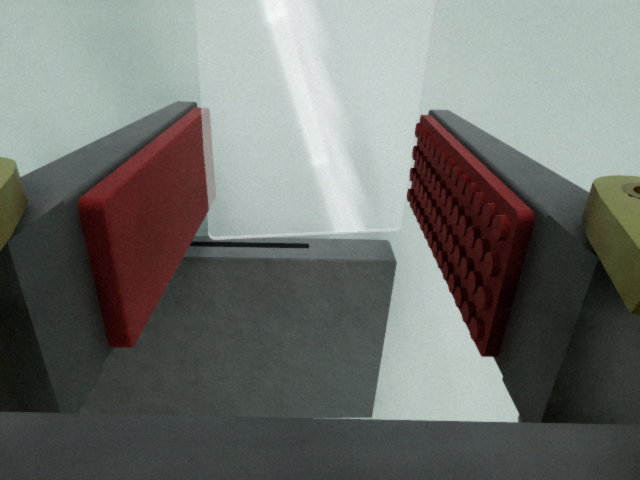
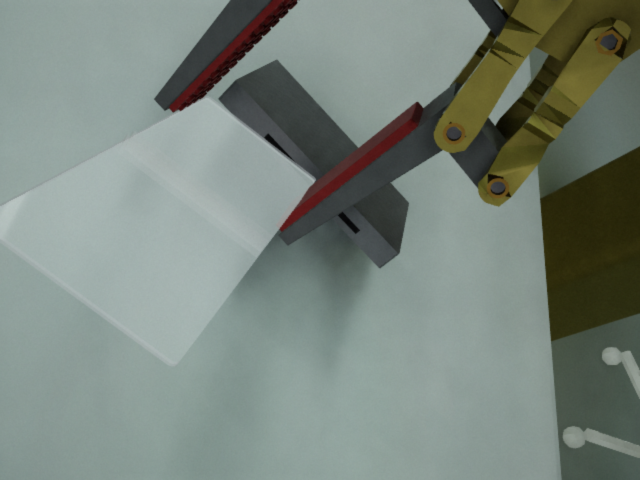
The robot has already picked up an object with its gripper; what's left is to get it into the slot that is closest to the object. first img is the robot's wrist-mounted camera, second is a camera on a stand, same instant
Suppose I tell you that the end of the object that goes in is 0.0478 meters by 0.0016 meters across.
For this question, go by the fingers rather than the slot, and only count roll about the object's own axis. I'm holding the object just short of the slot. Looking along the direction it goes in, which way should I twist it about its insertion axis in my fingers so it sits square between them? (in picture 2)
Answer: Clockwise
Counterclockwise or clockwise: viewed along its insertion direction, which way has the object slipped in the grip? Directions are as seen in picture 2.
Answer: It has slipped counterclockwise in the grip.
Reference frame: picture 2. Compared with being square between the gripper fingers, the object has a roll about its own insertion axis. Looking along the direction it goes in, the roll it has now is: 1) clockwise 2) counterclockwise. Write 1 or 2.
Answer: 2
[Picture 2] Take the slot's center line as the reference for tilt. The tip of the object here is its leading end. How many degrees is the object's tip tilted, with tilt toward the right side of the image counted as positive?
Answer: 3°
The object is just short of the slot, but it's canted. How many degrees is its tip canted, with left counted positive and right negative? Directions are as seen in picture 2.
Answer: -3°
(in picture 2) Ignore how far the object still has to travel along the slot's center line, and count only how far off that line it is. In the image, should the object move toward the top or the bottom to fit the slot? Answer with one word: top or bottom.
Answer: bottom
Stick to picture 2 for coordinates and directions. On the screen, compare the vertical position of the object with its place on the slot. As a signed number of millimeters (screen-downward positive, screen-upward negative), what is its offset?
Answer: -16.7 mm
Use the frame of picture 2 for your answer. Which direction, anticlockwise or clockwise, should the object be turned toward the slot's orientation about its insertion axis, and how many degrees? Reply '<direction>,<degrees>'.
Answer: clockwise,10
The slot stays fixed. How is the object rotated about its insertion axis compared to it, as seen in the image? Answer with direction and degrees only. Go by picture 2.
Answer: counterclockwise 10 degrees
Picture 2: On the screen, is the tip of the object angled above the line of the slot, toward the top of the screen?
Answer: Yes
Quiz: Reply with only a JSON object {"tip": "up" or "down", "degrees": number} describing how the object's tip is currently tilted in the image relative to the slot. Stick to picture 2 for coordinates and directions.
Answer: {"tip": "up", "degrees": 2}
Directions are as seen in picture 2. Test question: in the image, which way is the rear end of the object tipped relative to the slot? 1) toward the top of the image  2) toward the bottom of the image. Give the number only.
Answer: 2
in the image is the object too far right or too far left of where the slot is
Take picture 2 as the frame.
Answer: too far left
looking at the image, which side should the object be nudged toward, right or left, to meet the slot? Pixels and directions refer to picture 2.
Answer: right
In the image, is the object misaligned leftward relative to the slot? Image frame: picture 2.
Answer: Yes
